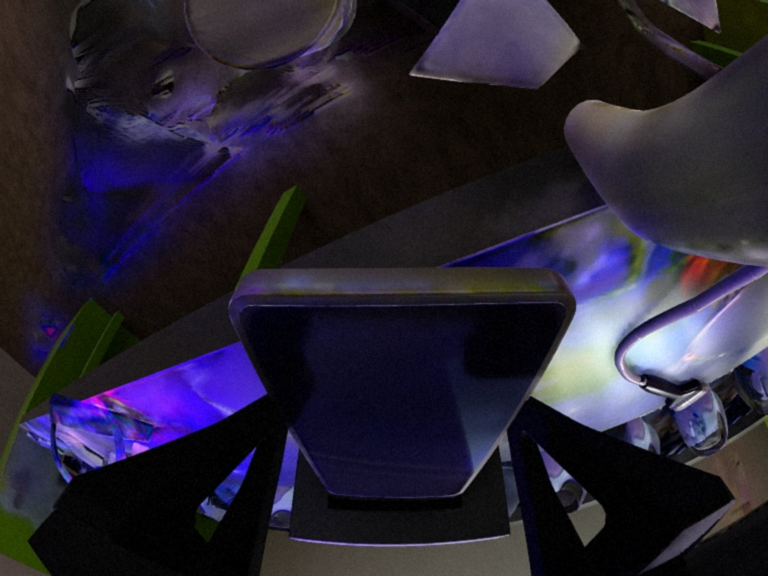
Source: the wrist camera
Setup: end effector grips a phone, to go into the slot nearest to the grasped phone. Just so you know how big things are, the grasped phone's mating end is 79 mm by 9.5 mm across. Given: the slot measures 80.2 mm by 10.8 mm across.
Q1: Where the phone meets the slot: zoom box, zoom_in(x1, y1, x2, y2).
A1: zoom_in(200, 240, 530, 570)
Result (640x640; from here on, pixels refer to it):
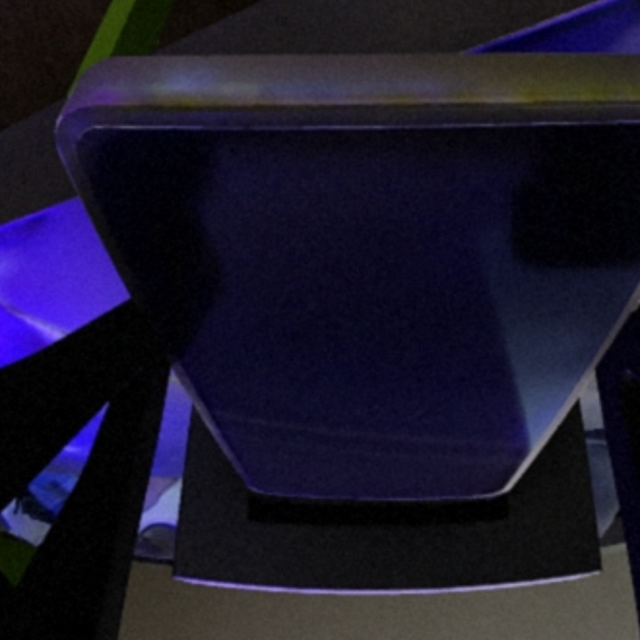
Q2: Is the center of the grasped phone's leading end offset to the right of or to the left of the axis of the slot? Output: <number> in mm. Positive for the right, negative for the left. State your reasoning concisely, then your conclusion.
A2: Leading end at (378, 486), slot at (378, 509)
Gap along the axis ≈ 1.8 mm
Pushed straight in, it lands at (378, 487)
Its miss has a component of 0.8 px to the right
Scale that way ≈ 3.26 px/mm
Offset = 0.8 / 3.26 = 0.2 mm
Final answer: +0.2
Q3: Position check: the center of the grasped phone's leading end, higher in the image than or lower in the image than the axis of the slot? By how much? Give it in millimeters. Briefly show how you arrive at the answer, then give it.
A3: Leading end at (378, 486), slot at (378, 509)
Gap along the axis ≈ 1.8 mm
Pushed straight in, it lands at (378, 487)
Its miss has a component of 22.1 px toward the top of the picture
Scale that way ≈ 3.0 px/mm
Offset = 22.1 / 3.0 = 7.4 mm
Final answer: higher, 7.4 mm
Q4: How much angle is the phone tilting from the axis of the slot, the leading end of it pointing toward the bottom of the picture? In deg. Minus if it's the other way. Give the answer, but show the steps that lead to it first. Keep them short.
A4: Leading end at (378, 486)
50 mm back along its center line: (381, 436)
If it were straight, that would be at (382, 446)
The difference has a component of 9.7 px toward the top of the picture
At about 3.84 px/mm, that's 9.7 / 3.84 = 2.5 mm
Its tail end leans asin(2.5 / 50) = 3° that way, so its leading end points toward the bottom of the picture
Final answer: +3
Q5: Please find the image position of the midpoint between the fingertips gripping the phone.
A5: (386, 326)
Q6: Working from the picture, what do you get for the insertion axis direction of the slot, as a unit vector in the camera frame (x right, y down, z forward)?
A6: [0.01, 0.72, 0.69]
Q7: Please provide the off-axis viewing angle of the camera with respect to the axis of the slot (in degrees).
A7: 9°
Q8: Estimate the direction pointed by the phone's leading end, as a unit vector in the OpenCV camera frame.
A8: [0.01, 0.76, 0.65]
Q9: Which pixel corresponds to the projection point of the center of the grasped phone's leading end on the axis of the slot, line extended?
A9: (378, 508)
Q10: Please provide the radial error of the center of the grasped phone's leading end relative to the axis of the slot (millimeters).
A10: 7.4 mm
